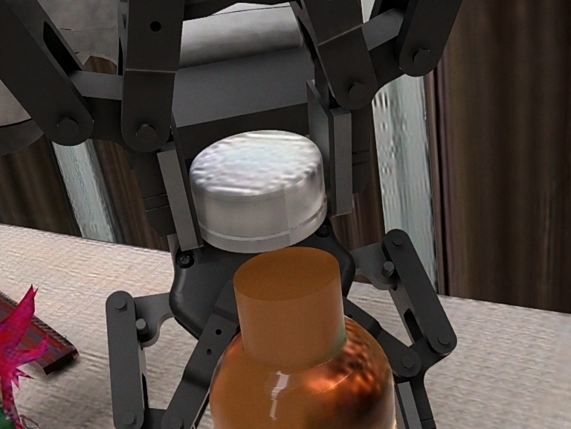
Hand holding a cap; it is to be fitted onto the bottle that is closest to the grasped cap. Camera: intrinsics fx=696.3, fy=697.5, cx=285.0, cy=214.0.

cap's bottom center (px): (261, 213)
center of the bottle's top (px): (285, 272)
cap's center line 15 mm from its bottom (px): (255, 171)
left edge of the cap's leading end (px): (196, 223)
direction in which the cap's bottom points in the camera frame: [0.11, 0.83, 0.55]
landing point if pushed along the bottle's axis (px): (271, 269)
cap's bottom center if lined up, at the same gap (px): (276, 215)
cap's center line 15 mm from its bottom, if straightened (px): (253, 168)
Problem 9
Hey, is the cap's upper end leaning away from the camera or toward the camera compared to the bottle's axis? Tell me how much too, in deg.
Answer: toward, 9.2 deg
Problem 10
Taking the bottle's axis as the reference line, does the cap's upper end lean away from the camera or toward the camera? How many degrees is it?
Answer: toward, 9.2 deg
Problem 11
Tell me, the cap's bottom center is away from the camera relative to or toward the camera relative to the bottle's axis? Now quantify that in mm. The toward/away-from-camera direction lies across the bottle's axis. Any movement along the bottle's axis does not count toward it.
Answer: away, 3.1 mm
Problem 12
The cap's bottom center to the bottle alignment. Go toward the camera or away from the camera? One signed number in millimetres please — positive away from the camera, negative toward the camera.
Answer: -3.1
